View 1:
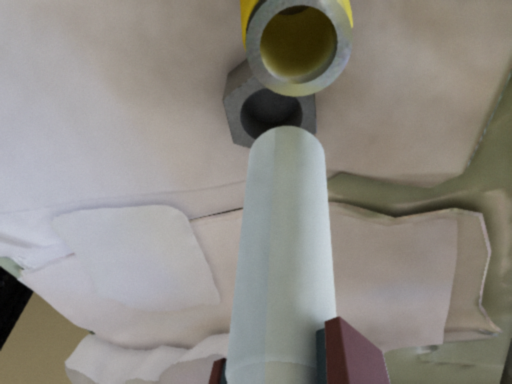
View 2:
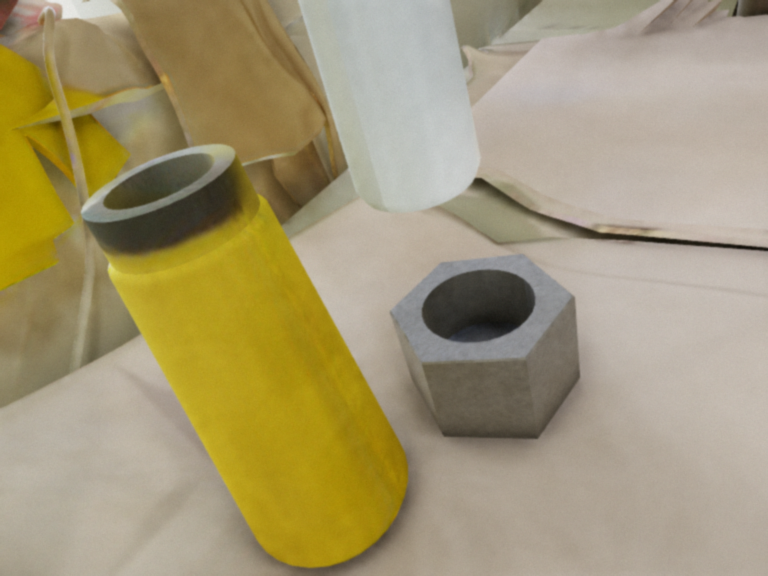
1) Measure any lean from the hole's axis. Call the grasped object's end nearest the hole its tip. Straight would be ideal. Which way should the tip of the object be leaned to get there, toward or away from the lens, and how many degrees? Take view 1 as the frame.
Toward the lens, 3°

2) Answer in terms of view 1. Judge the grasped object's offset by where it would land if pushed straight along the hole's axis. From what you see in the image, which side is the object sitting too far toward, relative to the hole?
The right

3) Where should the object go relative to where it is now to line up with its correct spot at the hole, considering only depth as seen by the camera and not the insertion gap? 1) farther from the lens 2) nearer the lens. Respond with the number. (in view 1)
1

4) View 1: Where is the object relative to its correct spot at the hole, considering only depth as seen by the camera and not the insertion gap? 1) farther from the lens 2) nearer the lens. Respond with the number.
2

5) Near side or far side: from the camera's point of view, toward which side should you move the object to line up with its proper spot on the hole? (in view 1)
Far side

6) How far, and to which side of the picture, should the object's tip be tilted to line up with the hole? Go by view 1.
2° to the left

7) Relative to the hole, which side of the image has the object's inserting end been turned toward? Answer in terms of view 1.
Right

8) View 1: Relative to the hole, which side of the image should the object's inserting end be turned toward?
Left
